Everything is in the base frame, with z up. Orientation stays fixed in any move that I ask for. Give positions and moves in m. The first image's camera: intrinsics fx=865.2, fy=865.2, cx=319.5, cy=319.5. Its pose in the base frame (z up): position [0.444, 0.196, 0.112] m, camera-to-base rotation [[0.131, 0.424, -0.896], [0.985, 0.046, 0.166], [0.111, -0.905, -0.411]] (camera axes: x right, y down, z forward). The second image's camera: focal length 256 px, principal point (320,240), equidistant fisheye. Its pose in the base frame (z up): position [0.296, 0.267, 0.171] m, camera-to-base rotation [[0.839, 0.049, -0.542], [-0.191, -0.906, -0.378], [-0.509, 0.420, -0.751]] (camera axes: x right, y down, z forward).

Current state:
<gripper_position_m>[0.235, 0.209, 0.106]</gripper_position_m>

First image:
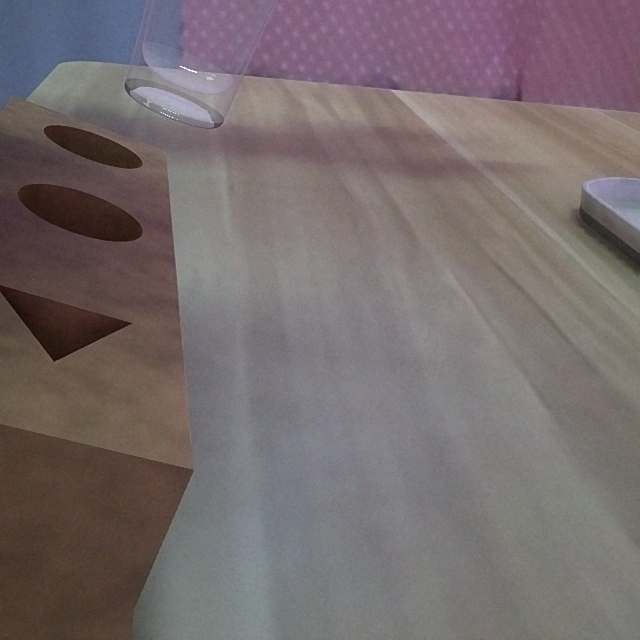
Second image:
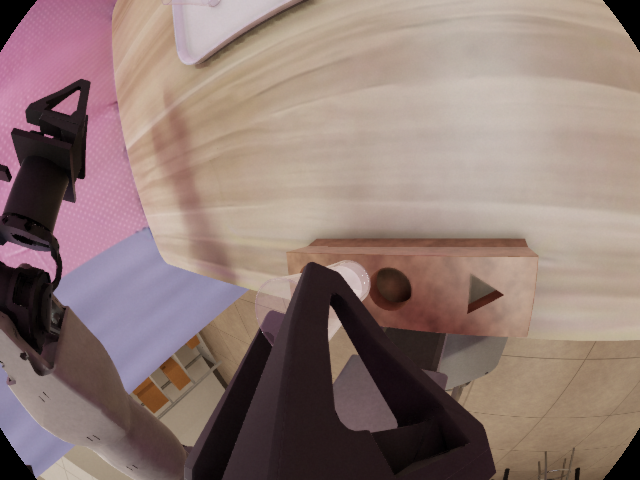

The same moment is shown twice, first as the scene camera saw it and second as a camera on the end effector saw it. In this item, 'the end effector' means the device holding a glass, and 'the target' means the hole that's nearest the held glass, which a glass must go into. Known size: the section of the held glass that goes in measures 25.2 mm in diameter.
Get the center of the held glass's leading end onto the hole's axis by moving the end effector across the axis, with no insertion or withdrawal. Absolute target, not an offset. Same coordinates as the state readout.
[0.248, 0.198, 0.109]
